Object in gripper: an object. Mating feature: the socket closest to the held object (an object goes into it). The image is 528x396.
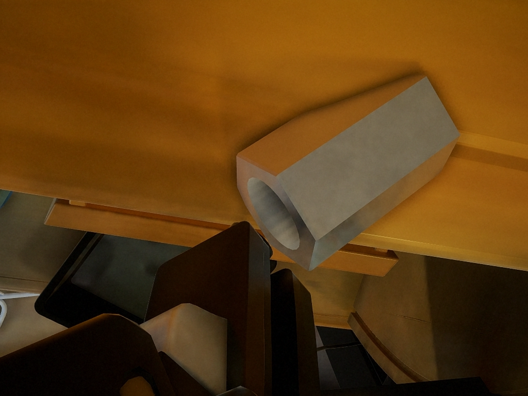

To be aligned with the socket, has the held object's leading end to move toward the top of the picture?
yes

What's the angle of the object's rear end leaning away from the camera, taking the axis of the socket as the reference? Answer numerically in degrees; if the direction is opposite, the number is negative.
-7

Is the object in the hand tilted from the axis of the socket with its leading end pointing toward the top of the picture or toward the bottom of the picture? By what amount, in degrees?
up, 17 degrees

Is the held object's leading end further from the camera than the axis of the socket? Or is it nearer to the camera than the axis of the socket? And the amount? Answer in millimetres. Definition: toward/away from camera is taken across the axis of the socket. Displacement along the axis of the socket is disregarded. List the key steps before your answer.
Leading end at [252, 238], socket at [272, 214]
Gap along the axis ≈ 3.8 mm
Pushed straight in, it lands at [267, 228]
Its miss has a component of 12.8 px further from the camera
Scale that way ≈ 1.65 px/mm
Offset = 12.8 / 1.65 = 7.8 mm
So: further, 7.8 mm
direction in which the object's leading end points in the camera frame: [0.55, -0.71, 0.44]
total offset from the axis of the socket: 8.0 mm
